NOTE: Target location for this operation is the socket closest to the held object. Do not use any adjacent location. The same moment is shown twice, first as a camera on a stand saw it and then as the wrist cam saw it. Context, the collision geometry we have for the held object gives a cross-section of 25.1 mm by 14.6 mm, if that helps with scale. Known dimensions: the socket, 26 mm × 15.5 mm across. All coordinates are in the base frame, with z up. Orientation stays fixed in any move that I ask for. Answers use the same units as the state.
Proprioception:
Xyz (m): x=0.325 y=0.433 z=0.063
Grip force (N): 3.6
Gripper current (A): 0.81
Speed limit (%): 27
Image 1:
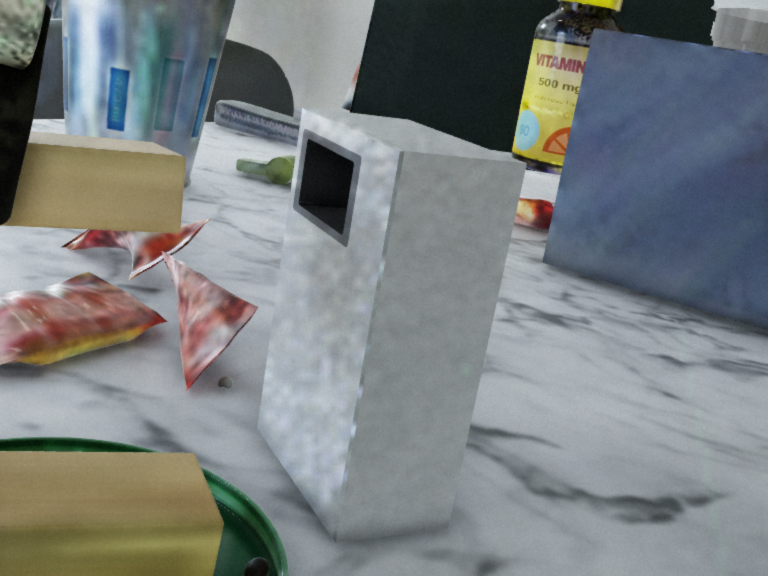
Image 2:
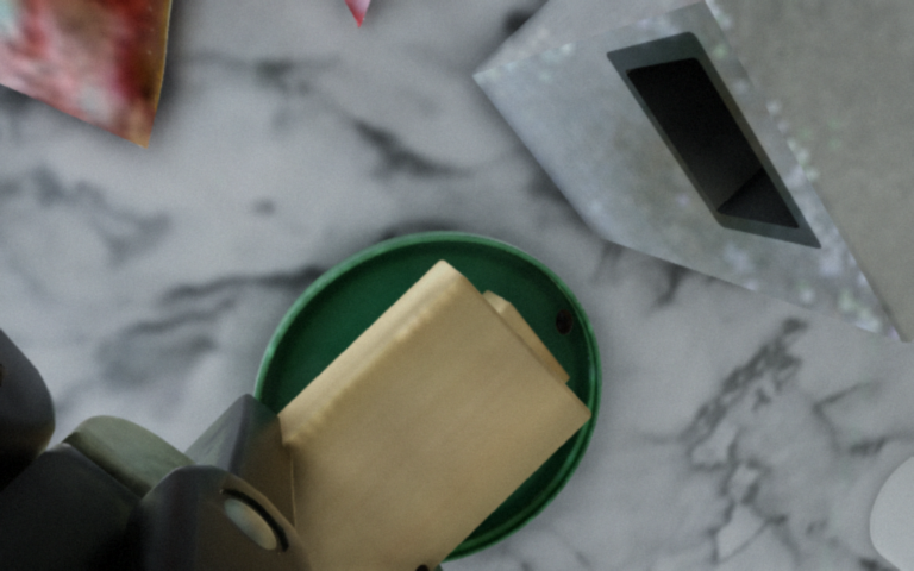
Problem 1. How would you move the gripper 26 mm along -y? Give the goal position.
x=0.325 y=0.407 z=0.063
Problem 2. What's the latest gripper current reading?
0.81 A
